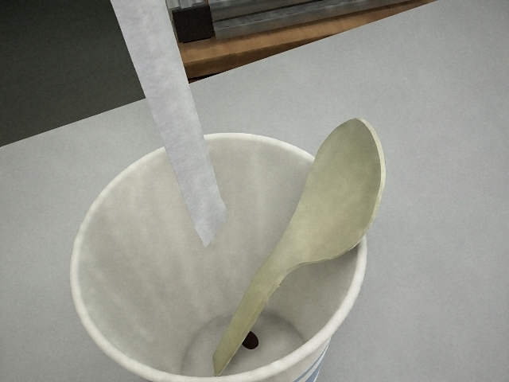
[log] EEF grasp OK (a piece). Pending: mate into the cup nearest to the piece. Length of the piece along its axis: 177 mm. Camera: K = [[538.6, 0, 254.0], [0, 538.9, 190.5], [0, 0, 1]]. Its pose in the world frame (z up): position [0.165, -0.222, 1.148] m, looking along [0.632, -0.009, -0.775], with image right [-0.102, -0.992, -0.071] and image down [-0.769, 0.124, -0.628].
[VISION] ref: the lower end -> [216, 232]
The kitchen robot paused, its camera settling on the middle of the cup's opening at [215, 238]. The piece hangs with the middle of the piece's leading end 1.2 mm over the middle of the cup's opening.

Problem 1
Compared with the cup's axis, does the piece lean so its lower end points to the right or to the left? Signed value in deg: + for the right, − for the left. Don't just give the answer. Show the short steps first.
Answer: Lower end at [216, 232]
50 mm back along its center line: [177, 111]
If it were straight, that would be at [189, 107]
The difference has a component of 12.0 px to the left
At about 4.41 px/mm, that's 12.0 / 4.41 = 2.7 mm
Its top leans asin(2.7 / 50) = 3° that way, so its lower end points to the right
So: 3

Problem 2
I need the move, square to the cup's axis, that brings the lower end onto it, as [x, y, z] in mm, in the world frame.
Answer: [-1.2, 0.5, 0.0]

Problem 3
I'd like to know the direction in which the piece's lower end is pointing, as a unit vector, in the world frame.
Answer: [0.02, -0.05, -1.00]

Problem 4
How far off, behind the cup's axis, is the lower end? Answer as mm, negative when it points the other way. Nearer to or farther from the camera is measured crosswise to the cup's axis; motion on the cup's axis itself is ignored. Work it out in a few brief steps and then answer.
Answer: Lower end at [216, 232], cup at [215, 238]
Gap along the axis ≈ 1.2 mm
Pushed straight in, it lands at [217, 234]
Its miss has a component of 3.2 px away from the viewer
Scale that way ≈ 2.72 px/mm
Offset = 3.2 / 2.72 = 1.2 mm
So: 1.2

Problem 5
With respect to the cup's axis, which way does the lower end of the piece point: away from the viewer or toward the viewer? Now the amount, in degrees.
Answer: 0°

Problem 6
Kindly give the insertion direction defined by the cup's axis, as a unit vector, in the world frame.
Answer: [0.00, 0.00, -1.00]

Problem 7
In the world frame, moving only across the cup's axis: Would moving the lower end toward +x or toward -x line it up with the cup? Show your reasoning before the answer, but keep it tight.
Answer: Move to the right ≈ -0.6 mm, along [0.12, -0.99, 0.00]
Move away from the viewer ≈ -1.2 mm, along [0.99, 0.12, 0.00]
x: -0.6 × 0.12 + -1.2 × 0.99 = -1.3 mm
So: -x
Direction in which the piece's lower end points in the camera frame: [0.12, 0.61, 0.78]
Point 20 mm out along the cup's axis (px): [206, 196]
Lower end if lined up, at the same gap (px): [215, 235]
